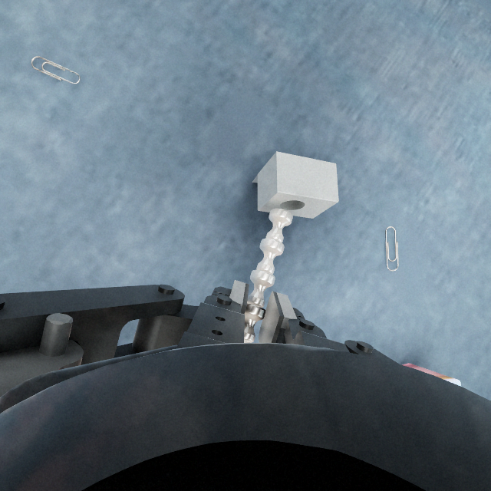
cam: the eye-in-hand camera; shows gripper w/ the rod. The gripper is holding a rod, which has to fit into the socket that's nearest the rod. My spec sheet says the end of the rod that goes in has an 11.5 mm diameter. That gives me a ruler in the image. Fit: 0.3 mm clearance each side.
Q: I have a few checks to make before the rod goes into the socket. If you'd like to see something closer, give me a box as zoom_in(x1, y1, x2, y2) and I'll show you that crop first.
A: zoom_in(230, 190, 340, 300)
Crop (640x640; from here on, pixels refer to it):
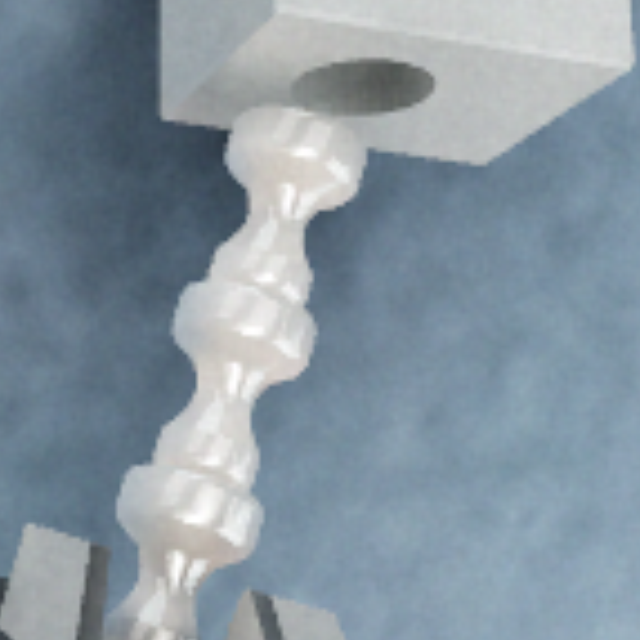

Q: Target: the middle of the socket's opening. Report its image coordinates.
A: (362, 88)

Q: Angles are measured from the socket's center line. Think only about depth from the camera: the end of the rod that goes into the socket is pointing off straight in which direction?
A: Away from the camera

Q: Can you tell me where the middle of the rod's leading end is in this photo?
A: (302, 133)

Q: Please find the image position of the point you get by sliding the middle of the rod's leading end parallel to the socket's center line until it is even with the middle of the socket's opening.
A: (301, 95)

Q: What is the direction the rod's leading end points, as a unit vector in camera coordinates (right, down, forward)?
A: [0.29, -0.91, 0.29]

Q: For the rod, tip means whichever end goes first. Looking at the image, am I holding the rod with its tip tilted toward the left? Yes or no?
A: No

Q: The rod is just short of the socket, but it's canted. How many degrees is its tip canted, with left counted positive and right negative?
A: -16°

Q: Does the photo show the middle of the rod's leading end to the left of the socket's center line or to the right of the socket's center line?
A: left

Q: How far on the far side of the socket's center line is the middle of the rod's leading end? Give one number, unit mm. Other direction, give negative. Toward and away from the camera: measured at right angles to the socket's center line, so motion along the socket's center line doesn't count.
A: 1.1

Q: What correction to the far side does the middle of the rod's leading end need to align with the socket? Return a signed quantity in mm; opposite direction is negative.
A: -1.1

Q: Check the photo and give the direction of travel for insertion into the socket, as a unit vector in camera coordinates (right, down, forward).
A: [0.01, -0.96, 0.28]

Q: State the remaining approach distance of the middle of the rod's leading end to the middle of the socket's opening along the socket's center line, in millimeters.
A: 3.4 mm

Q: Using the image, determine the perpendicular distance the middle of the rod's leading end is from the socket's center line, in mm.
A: 5.3 mm
